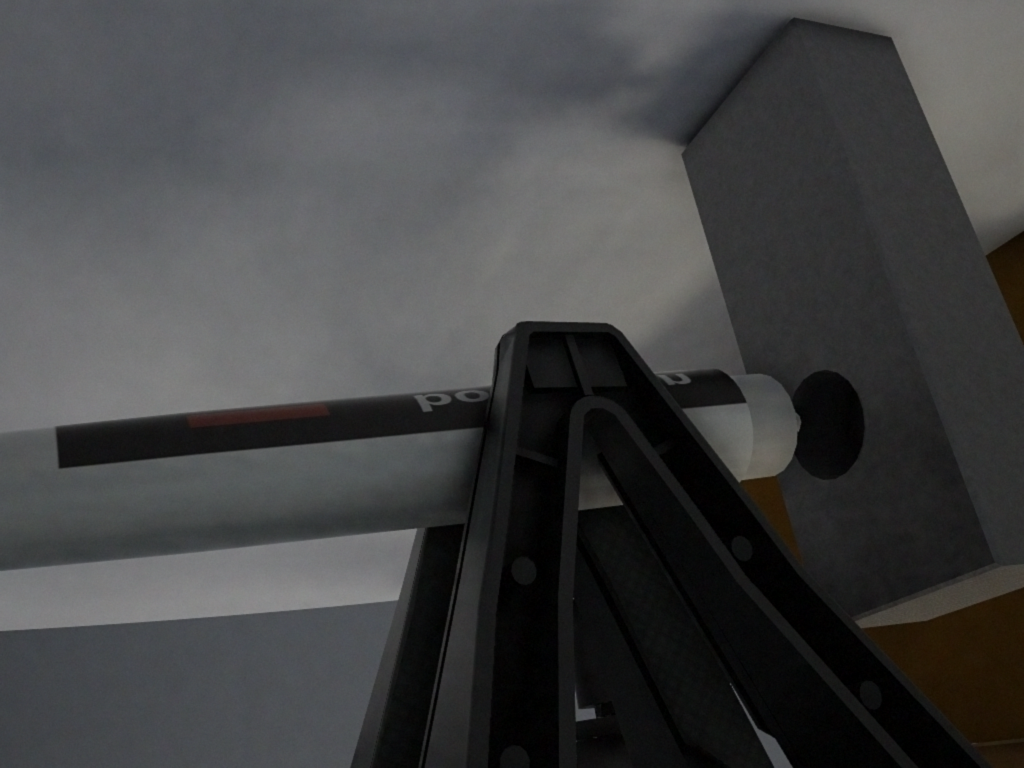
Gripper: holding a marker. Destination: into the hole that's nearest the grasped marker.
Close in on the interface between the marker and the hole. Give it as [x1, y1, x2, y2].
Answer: [520, 240, 930, 650]
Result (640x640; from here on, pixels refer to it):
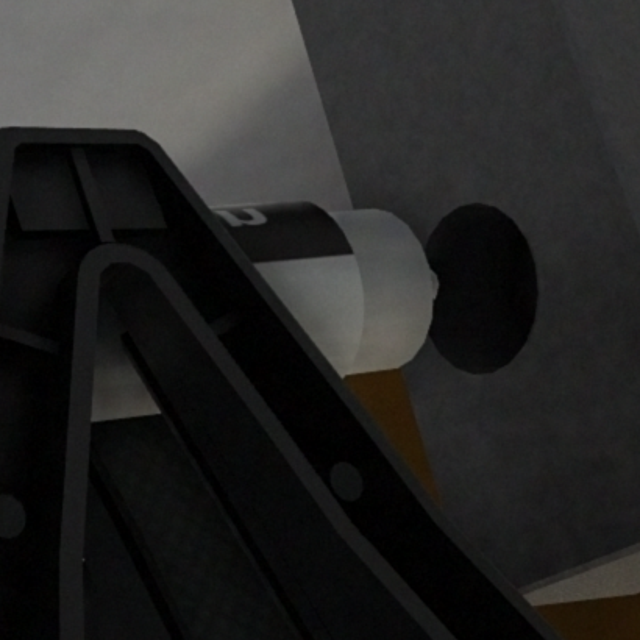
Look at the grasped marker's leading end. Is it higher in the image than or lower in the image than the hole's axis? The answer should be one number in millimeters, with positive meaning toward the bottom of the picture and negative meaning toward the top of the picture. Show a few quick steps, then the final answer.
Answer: Leading end at (432, 283), hole at (475, 288)
Gap along the axis ≈ 4.3 mm
Pushed straight in, it lands at (470, 283)
Its miss has a component of 5.1 px toward the top of the picture
Scale that way ≈ 11.26 px/mm
Offset = 5.1 / 11.26 = 0.5 mm
Answer: -0.5
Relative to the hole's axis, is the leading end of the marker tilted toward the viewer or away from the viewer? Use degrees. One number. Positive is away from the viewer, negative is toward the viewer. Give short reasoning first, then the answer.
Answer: Leading end at (432, 283)
30 mm back along its center line: (139, 313)
If it were straight, that would be at (134, 285)
The difference has a component of 3.9 px toward the viewer
At about 6.21 px/mm, that's 3.9 / 6.21 = 0.6 mm
Its tail end leans asin(0.6 / 30) = 1° that way, so its leading end points away from the viewer
Answer: 1
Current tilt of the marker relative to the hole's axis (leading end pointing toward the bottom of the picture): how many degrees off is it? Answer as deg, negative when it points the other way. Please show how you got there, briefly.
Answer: Leading end at (432, 283)
30 mm back along its center line: (139, 313)
If it were straight, that would be at (134, 285)
The difference has a component of 28.1 px toward the bottom of the picture
At about 12.54 px/mm, that's 28.1 / 12.54 = 2.2 mm
Its tail end leans asin(2.2 / 30) = 4° that way, so its leading end points toward the top of the picture
Answer: -4
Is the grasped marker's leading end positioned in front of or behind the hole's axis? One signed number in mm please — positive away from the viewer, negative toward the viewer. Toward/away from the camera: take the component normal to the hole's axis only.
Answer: 0.6
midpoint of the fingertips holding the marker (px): (3, 221)
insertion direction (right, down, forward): [0.91, 0.01, 0.41]
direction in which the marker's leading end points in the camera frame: [0.90, -0.06, 0.43]
